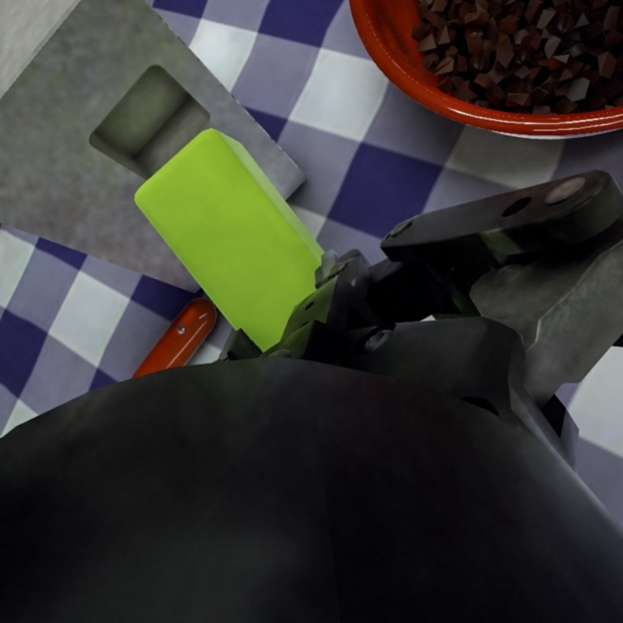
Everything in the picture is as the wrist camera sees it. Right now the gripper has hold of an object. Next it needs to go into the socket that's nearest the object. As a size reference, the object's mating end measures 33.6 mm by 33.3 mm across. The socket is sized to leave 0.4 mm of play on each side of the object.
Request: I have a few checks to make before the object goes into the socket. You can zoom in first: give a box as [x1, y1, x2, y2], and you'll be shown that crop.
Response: [30, 0, 390, 360]
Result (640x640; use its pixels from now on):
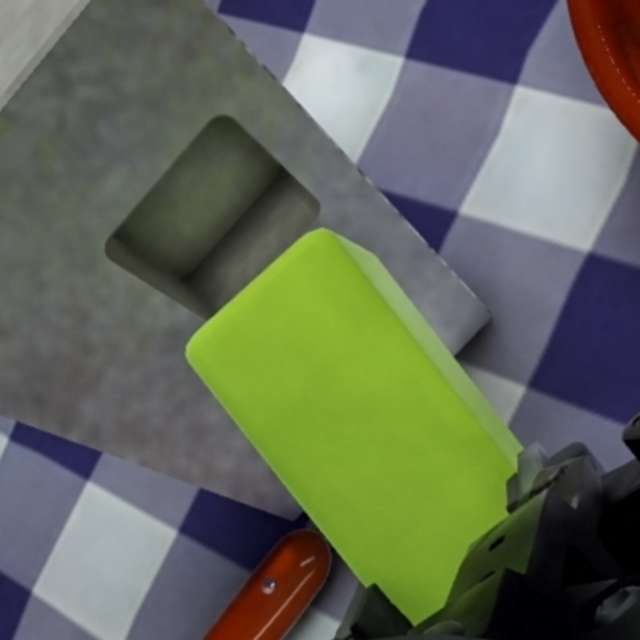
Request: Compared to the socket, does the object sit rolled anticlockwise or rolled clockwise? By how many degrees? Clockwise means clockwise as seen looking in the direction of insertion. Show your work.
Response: Across its leading end, its midline runs from x=214, y=350 to x=345, y=234
Matched to the socket, that would run from x=213, y=350 to x=346, y=235
So it's rolled about 2° anticlockwise
So: 2° anticlockwise
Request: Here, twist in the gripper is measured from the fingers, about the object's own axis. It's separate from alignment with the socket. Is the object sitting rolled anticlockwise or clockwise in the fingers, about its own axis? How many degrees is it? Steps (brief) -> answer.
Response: Across its leading end, its midline runs from x=214, y=350 to x=345, y=234
Square in the fingers, that would run from x=213, y=350 to x=345, y=235
So it's rolled about 1° anticlockwise
So: 1° anticlockwise
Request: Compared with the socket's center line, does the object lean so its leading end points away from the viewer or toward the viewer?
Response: Toward
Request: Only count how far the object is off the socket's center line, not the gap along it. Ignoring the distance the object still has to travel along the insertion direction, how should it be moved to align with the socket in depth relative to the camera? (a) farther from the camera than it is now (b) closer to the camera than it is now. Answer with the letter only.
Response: a
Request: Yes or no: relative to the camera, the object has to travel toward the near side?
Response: No
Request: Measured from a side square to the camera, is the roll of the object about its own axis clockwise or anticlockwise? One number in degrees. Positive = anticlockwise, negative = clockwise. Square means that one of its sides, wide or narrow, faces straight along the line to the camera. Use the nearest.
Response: +13
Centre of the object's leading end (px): x=278, y=293
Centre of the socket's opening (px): x=219, y=228
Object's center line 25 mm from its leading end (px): x=363, y=403
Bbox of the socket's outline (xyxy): [95, 106, 327, 327]
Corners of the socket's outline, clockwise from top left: x=221, y=106, x=327, y=207, x=218, y=327, x=95, y=252
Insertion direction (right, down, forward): [-0.60, -0.70, 0.38]
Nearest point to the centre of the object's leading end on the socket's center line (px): x=283, y=303
